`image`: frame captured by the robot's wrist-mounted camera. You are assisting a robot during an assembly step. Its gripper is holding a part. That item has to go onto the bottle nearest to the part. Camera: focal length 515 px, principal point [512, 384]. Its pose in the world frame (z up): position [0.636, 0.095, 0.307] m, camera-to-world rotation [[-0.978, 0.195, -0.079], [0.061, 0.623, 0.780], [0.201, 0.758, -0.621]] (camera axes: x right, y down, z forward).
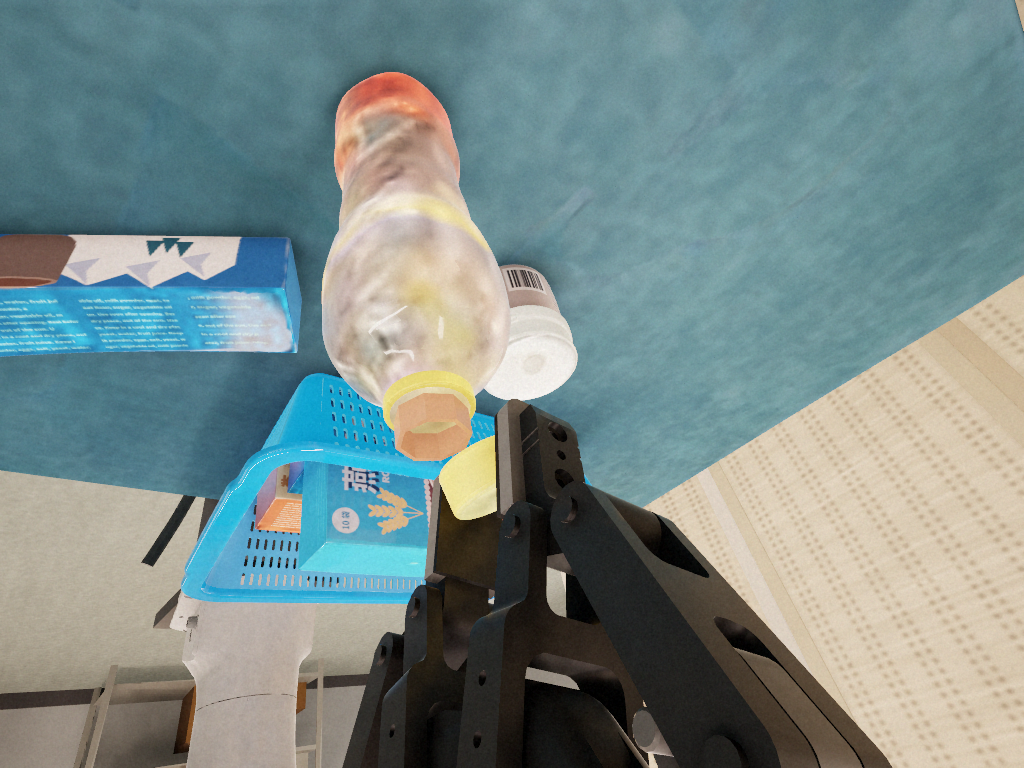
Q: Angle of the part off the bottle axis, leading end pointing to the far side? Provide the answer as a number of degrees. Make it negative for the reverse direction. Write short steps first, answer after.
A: Leading end at [482, 456]
10 mm back along its center line: [496, 485]
If it were straight, that would be at [488, 485]
The difference has a component of 3.1 px to the far side
At about 1.65 px/mm, that's 3.1 / 1.65 = 1.9 mm
Its back end leans asin(1.9 / 10) = 11° that way, so its leading end points to the near side
Answer: -11
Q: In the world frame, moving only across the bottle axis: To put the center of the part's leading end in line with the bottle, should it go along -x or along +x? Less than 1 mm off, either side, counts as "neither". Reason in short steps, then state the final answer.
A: Move right ≈ -13.6 mm, along [-1.00, 0.06, 0.00]
Move to the far side ≈ 0.6 mm, along [0.06, 1.00, 0.00]
x: -13.6 × -1.0 + 0.6 × 0.06 = 13.6 mm
Answer: +x
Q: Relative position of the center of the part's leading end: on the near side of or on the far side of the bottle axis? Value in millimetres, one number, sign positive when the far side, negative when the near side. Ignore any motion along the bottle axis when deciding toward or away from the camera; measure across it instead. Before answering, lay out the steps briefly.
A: Leading end at [482, 456], bottle at [434, 440]
Gap along the axis ≈ 9.1 mm
Pushed straight on, it lands at [477, 432]
Its miss has a component of 1.0 px to the near side
Scale that way ≈ 1.8 px/mm
Offset = 1.0 / 1.8 = 0.6 mm
Answer: -0.6
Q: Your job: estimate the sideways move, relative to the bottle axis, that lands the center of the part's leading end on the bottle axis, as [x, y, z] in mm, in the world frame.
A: [13.6, -0.2, 0.0]
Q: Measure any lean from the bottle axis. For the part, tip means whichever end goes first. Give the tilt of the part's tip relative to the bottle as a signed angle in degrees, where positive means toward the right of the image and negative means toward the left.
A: -15°
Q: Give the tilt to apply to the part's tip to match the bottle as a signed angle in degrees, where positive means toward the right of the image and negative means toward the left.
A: +15°
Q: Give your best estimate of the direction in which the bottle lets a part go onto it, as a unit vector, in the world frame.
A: [0.00, 0.00, -1.00]
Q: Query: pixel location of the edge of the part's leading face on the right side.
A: [525, 437]
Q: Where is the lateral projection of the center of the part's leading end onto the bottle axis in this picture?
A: [437, 465]
